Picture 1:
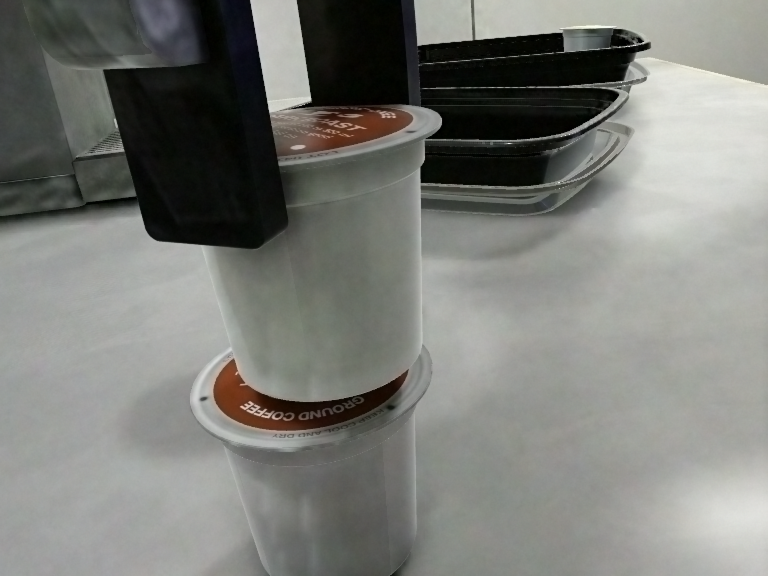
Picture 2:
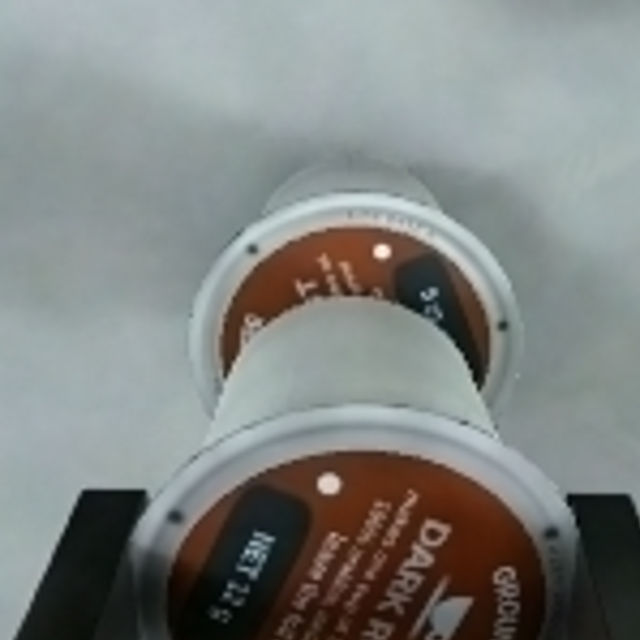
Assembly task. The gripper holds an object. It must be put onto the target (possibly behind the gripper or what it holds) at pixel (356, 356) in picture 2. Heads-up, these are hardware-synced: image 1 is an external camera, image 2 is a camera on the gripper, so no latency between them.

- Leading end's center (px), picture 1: (330, 353)
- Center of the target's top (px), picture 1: (311, 368)
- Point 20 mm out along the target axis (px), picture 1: (296, 281)
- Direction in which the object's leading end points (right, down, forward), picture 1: [0.10, 0.91, 0.40]
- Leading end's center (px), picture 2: (349, 408)
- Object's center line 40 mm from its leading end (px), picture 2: (356, 583)
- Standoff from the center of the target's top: 5 mm
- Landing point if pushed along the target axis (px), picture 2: (349, 392)
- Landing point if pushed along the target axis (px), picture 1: (334, 375)
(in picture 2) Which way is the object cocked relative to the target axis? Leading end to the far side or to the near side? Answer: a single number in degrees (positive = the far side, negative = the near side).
0
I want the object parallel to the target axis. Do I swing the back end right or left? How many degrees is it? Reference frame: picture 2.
0°
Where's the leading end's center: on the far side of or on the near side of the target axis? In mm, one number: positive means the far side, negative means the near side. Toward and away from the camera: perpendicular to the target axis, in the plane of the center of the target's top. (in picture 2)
6
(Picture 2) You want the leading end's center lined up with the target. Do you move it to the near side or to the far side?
Near side
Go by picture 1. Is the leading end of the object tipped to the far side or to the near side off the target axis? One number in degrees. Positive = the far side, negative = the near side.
-1
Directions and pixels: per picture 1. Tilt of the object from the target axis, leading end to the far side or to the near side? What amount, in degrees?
Near side, 1°
